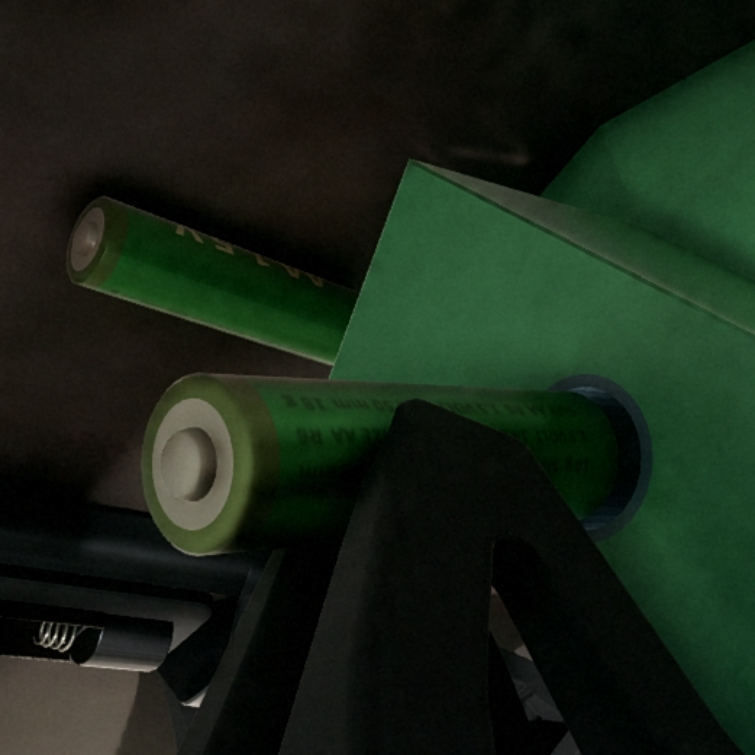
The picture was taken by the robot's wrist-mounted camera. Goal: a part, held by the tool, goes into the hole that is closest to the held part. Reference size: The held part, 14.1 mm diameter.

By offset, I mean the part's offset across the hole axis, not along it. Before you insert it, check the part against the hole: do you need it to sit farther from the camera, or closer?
Closer
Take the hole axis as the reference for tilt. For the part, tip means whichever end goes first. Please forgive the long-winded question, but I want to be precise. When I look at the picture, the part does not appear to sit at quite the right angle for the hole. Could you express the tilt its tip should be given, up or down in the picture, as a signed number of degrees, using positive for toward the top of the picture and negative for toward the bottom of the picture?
-1.9°
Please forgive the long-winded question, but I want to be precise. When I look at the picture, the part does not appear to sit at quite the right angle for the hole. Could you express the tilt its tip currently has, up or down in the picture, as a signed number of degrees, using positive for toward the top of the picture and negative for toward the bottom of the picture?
+1.9°
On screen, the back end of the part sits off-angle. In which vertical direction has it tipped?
Down
